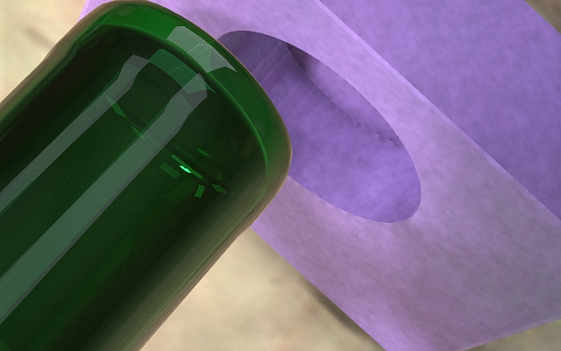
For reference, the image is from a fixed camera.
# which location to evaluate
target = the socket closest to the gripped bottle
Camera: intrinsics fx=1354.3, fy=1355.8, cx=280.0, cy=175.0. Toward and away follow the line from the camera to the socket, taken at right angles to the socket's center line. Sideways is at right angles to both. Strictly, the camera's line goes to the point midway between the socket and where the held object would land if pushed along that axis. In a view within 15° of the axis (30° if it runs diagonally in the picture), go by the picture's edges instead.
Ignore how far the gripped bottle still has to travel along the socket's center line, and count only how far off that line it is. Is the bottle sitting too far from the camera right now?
No

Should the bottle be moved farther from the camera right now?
Yes

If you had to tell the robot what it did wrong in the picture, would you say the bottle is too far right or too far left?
I'd say it's too far left.

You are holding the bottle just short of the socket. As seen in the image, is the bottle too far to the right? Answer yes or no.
No
